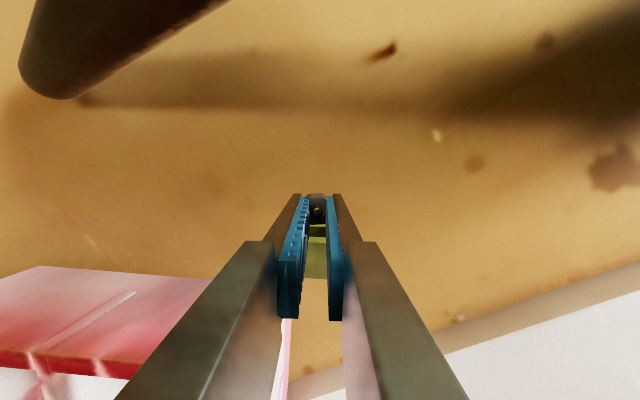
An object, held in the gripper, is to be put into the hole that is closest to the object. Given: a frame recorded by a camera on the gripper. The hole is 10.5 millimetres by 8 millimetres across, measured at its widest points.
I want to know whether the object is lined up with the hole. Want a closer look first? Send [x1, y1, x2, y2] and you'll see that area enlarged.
[270, 170, 370, 270]
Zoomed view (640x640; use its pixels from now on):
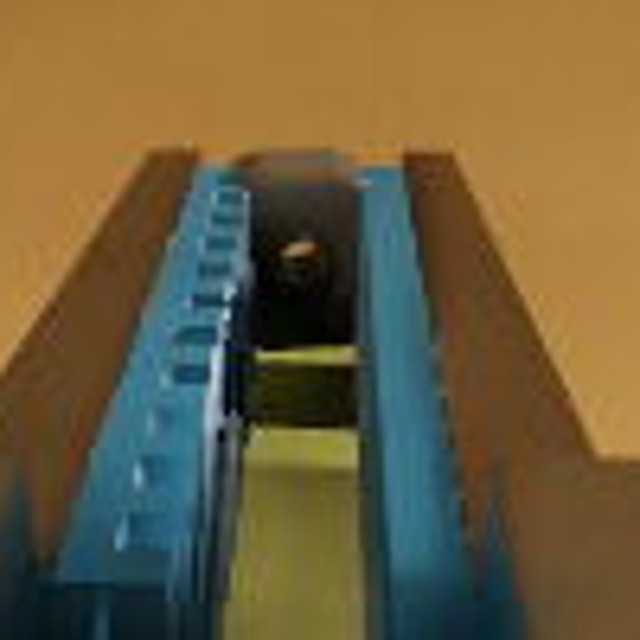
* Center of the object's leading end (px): (299, 330)
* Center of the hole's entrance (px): (295, 393)
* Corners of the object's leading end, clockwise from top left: (232, 312), (355, 306), (372, 349), (238, 357)
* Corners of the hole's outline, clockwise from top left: (235, 358), (361, 364), (360, 432), (224, 425)
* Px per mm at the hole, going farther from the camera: 8.4
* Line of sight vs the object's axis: 64.0°
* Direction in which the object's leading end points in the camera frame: [0.00, 0.94, 0.33]
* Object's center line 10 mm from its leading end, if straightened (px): (302, 211)
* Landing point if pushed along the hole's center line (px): (297, 452)
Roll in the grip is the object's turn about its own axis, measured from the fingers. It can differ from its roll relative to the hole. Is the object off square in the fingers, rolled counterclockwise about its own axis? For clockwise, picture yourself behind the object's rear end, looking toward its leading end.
Yes
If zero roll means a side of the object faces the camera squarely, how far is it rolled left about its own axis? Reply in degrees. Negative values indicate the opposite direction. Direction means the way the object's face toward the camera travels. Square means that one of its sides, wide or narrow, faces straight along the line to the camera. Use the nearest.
-6.5
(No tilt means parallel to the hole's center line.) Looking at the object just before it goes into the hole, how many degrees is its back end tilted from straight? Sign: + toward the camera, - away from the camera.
-12.9°
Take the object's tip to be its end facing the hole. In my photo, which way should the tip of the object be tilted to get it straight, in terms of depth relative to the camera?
Away from the camera
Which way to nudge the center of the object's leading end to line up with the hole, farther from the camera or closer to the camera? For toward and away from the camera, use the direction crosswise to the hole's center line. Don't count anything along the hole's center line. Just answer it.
Farther
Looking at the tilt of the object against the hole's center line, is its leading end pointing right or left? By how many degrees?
1.3° right
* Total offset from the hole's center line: 6.6 mm
